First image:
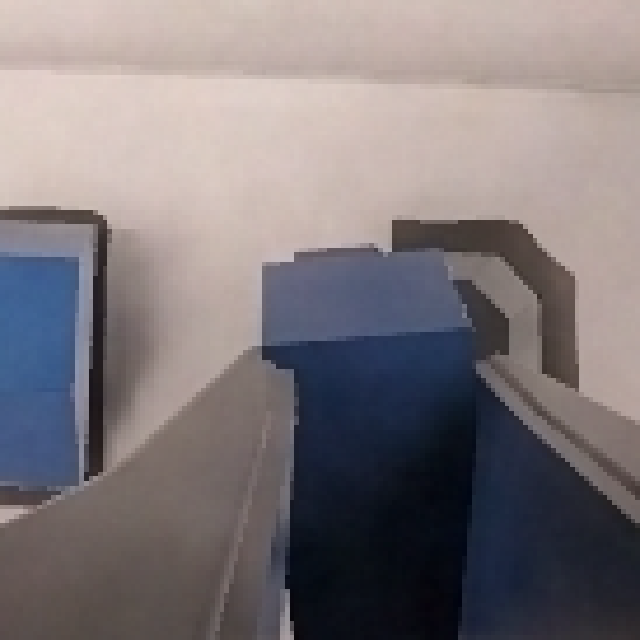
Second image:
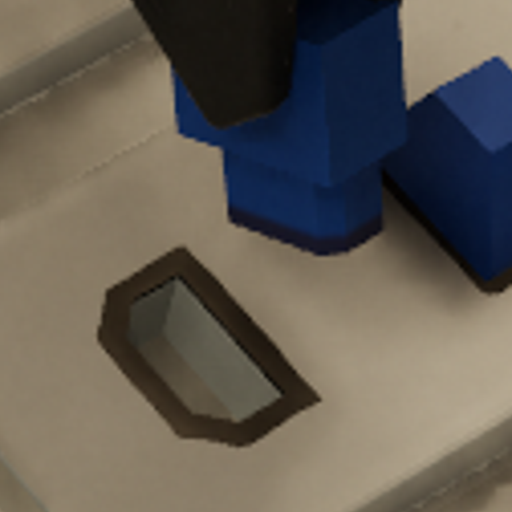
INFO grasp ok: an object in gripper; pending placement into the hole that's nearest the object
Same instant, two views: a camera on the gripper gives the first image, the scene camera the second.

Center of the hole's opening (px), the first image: (484, 361)
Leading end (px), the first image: (358, 355)
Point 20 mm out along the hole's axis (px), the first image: (547, 321)
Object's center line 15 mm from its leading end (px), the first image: (369, 433)
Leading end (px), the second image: (298, 223)
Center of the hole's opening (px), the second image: (196, 354)
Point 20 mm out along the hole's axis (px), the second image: (228, 246)
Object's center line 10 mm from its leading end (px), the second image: (292, 139)
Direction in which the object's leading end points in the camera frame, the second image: [0.17, 0.80, 0.58]
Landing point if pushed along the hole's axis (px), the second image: (276, 291)
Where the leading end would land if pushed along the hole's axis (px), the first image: (336, 377)
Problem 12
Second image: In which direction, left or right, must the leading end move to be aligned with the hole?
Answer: Left
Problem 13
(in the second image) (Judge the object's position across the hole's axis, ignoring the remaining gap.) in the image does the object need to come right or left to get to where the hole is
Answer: left
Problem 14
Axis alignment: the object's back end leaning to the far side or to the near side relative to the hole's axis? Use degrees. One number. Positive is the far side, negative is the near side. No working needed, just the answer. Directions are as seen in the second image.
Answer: 21
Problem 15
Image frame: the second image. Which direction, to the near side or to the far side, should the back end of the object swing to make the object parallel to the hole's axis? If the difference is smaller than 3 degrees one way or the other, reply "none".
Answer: Near side
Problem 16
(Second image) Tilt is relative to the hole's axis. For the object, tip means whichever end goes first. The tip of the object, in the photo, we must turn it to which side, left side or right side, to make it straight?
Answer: left
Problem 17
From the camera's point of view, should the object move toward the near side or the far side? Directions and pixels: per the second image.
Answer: Toward the near side.
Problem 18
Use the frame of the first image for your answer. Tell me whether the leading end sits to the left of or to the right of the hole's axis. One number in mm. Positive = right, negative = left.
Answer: -12
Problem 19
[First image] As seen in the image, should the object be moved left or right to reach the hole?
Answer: Right
